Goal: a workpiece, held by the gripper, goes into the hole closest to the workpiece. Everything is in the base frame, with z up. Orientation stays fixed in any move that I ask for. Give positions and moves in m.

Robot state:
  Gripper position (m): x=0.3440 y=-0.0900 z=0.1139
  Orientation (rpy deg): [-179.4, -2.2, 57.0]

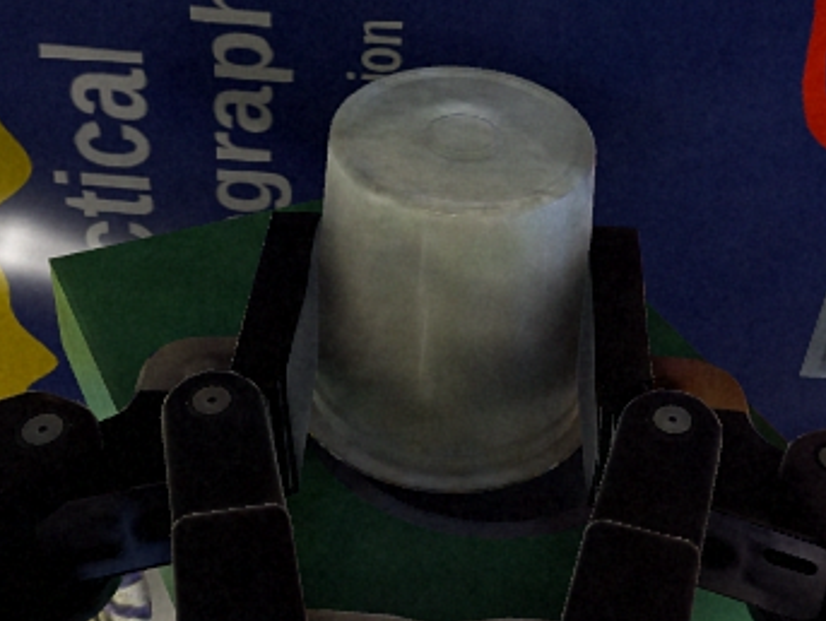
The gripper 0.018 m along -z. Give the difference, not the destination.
x=0.0000 y=0.0000 z=-0.0180
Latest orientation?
[-179.4, -2.2, 57.0]
